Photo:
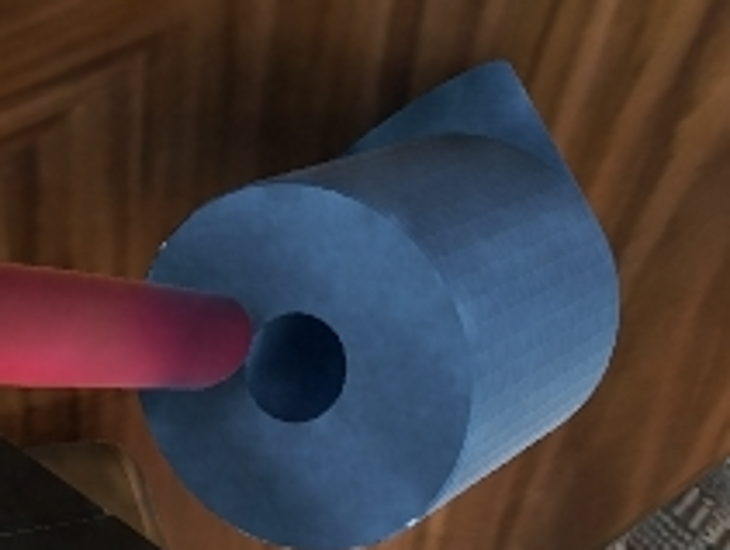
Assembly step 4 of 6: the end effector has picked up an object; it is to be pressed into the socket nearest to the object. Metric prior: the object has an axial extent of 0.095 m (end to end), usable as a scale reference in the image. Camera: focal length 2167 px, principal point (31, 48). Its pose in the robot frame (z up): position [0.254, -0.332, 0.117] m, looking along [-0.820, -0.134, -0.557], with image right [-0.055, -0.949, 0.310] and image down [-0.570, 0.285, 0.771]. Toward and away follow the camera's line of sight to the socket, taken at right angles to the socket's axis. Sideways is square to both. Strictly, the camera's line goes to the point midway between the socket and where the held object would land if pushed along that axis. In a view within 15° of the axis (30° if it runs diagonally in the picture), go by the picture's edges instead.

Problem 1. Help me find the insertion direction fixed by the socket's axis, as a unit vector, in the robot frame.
[-0.69, -0.63, -0.36]
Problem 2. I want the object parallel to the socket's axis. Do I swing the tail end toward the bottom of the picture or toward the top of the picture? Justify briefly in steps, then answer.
Leading end at (223, 338)
30 mm back along its center line: (32, 321)
If it were straight, that would be at (60, 404)
The difference has a component of 87.2 px toward the top of the picture
At about 12.23 px/mm, that's 87.2 / 12.23 = 7.1 mm
Its tail end leans asin(7.1 / 30) = 14° that way, so its leading end points toward the bottom of the picture
=> Down
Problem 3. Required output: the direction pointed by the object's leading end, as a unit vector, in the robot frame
[-0.77, -0.63, -0.14]
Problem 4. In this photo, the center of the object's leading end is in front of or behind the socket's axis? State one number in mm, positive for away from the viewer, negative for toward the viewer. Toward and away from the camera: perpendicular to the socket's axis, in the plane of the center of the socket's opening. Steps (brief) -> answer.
Leading end at (223, 338), socket at (295, 367)
Gap along the axis ≈ 1.7 mm
Pushed straight in, it lands at (231, 335)
Its miss has a component of 45.1 px away from the viewer
Scale that way ≈ 9.44 px/mm
Offset = 45.1 / 9.44 = 4.8 mm
=> 4.8
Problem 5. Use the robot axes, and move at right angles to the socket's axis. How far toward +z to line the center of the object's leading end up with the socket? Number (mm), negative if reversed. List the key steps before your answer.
Move toward the bottom of the picture ≈ 5.1 mm, along [-0.40, -0.09, 0.91]
Move away from the viewer ≈ -4.8 mm, along [-0.61, 0.77, -0.19]
z: 5.1 × 0.91 + -4.8 × -0.19 = 5.6 mm
=> 5.6
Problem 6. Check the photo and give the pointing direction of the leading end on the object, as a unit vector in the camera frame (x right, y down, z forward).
[0.60, 0.15, 0.79]
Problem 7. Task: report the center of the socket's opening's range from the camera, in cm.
20.5 cm
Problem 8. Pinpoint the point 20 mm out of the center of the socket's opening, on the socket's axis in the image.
(196, 413)
